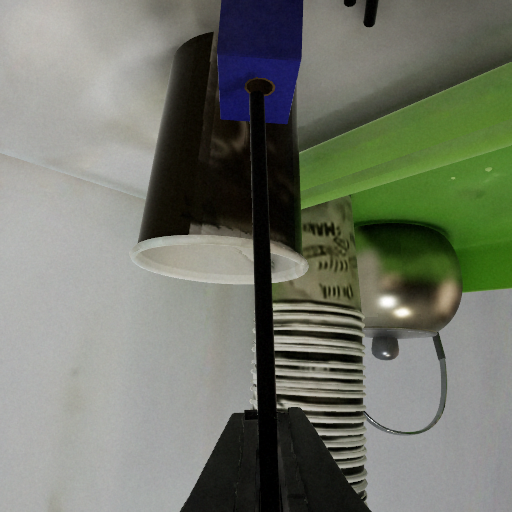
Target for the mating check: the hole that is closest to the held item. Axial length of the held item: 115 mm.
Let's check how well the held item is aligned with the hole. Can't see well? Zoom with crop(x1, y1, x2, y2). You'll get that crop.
crop(170, 20, 390, 240)
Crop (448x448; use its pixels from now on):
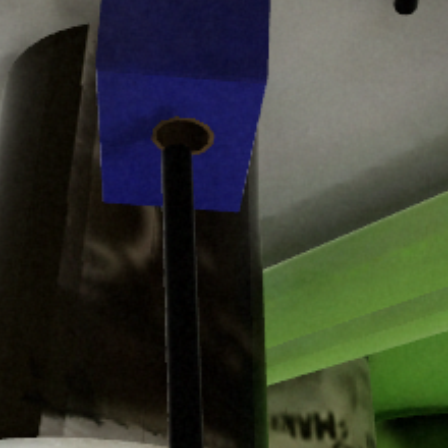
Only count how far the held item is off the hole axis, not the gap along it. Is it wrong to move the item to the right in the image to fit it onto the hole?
No
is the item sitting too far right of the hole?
no
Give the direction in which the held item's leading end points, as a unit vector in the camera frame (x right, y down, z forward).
[-0.03, -0.94, 0.33]
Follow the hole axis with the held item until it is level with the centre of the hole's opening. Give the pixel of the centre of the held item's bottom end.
(179, 110)
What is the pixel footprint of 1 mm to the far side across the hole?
4.3
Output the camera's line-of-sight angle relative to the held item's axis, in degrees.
51
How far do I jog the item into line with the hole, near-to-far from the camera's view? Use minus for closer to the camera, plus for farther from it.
+6 mm
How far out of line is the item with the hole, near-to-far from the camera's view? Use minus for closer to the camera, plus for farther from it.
-6 mm
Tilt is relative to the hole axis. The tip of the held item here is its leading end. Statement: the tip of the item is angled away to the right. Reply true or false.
false
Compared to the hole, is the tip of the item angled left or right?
Left.
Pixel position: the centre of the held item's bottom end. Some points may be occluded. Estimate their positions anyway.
(176, 154)
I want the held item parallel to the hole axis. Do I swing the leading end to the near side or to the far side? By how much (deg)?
5° to the near side
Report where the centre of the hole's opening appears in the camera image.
(182, 137)
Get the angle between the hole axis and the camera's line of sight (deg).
55
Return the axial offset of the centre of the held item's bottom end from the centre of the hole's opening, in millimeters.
7
